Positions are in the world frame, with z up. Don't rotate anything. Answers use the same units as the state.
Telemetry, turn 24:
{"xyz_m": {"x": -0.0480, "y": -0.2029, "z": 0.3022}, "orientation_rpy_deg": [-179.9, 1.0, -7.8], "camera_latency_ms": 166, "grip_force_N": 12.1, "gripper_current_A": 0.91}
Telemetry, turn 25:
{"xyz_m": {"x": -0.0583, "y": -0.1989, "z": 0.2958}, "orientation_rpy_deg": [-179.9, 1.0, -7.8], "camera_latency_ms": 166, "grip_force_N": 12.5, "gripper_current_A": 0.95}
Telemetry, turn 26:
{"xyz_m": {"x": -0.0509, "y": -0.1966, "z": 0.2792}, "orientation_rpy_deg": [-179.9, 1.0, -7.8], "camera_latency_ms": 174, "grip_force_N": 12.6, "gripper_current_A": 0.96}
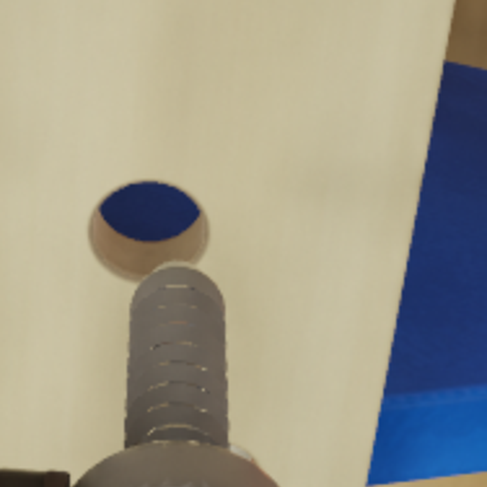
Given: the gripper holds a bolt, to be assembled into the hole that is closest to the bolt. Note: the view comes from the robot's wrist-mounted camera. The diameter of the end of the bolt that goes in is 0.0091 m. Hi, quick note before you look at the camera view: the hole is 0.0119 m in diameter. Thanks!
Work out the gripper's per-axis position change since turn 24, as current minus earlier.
{"x": -0.0029, "y": 0.0063, "z": -0.0230}

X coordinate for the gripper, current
-0.0509 m

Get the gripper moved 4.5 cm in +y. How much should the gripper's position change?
{"x": 0.0000, "y": 0.0450, "z": 0.0000}
